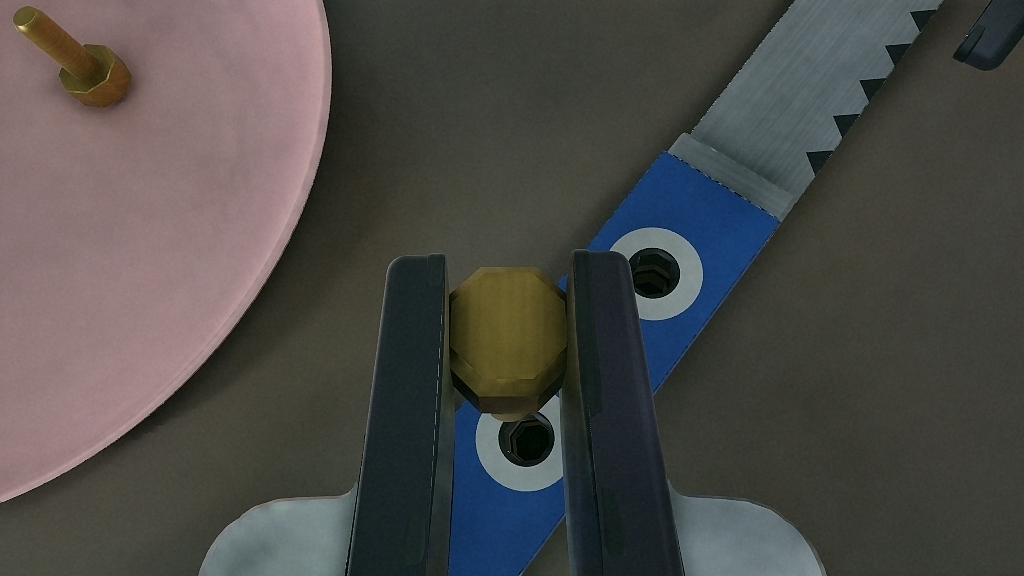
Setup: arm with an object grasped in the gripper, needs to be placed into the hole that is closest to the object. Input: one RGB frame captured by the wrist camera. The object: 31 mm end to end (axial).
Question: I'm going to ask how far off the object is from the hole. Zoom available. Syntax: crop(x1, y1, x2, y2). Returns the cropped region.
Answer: crop(430, 320, 630, 520)
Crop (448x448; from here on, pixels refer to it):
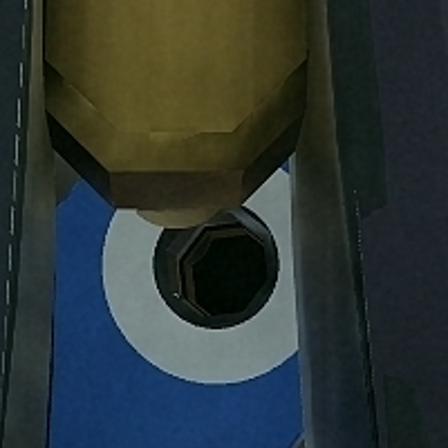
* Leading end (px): [176, 178]
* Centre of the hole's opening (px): [215, 262]
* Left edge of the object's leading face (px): [122, 177]
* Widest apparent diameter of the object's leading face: 108 px
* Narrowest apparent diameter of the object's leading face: 105 px
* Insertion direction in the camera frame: [0.12, 0.29, 0.95]
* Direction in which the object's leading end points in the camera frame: [0.00, 0.43, 0.90]
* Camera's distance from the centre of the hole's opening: 13.9 cm
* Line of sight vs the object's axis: 16 degrees

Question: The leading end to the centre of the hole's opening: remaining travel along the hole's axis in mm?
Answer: Unclear from nearly end-on: roughly 29 to 44 mm. A look from the side would settle it.
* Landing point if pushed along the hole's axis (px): [224, 229]
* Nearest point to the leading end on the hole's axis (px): [163, 222]

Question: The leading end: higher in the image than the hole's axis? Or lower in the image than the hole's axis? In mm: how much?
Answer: Higher, 3.0 mm

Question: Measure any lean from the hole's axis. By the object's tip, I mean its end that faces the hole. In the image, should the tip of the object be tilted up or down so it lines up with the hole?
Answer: up

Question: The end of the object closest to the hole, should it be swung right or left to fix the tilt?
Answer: It should be swung right.

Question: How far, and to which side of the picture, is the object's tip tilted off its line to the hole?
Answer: 7° to the left
